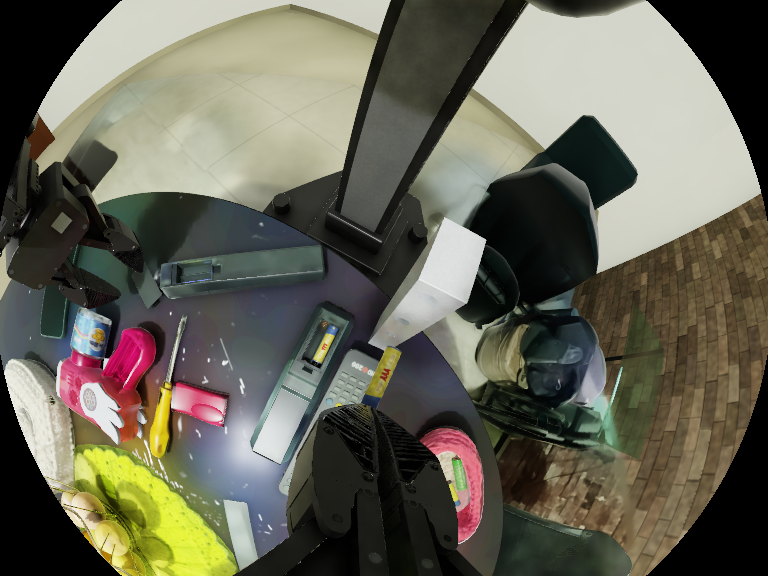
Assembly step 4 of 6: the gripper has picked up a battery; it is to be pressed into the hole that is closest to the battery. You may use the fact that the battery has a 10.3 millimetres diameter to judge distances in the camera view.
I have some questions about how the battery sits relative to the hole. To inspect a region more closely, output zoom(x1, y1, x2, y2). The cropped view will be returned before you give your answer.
zoom(360, 290, 470, 400)
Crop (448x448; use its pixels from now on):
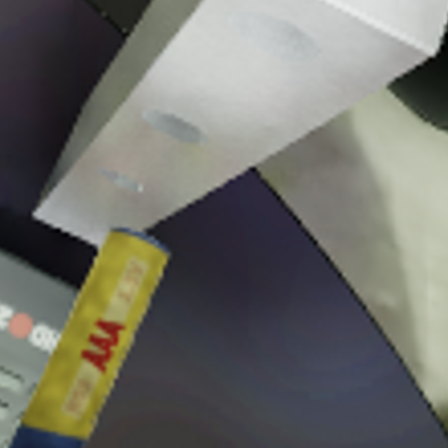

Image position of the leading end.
(141, 238)

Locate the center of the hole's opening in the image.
(175, 128)

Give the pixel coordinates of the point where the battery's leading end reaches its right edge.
(171, 251)

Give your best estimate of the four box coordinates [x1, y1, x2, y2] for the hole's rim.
[142, 110, 208, 144]

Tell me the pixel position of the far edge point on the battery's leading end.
(138, 244)

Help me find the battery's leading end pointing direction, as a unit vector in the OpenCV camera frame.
[0.41, -0.83, 0.39]

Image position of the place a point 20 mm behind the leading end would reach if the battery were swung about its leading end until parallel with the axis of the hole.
(88, 354)

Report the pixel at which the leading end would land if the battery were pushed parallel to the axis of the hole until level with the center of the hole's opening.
(187, 132)

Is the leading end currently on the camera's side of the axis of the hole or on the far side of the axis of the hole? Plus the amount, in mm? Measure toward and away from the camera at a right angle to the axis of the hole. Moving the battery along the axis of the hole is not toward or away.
Can't tell exactly from this view: somewhere between 3 mm to the camera's side and 8 mm to the far side. A closer look or another angle would help.

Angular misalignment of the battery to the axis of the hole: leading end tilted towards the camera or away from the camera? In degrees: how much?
2 degrees away

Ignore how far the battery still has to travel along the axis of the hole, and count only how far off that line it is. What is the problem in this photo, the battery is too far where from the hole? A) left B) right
B

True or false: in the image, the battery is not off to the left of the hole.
True
